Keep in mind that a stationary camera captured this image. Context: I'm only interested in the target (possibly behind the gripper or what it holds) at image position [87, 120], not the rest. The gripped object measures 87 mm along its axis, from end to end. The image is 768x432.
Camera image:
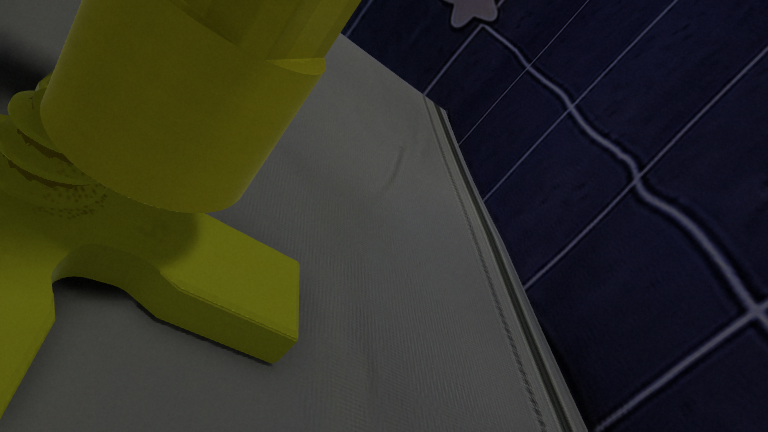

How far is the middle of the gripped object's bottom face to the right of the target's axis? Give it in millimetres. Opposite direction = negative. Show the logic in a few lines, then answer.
Leading end at [153, 145], target at [87, 120]
Gap along the axis ≈ 2.4 mm
Pushed straight on, it lands at [148, 153]
Its miss has a component of 69.7 px right
Scale that way ≈ 5.51 px/mm
Offset = 69.7 / 5.51 = 12.6 mm
So: +12.6
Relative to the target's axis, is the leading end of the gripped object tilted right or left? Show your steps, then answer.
Leading end at [153, 145]
30 mm back along its center line: [219, 23]
If it were straight, that would be at [228, 28]
The difference has a component of 10.9 px left
At about 5.91 px/mm, that's 10.9 / 5.91 = 1.8 mm
Its back end leans asin(1.8 / 30) = 3° that way, so its leading end points right
So: Right
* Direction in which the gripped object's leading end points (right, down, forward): [-0.59, 0.70, 0.40]
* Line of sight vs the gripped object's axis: 59°
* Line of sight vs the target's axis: 58°
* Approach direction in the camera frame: [-0.64, 0.68, 0.37]
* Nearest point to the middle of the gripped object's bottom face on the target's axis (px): [92, 111]
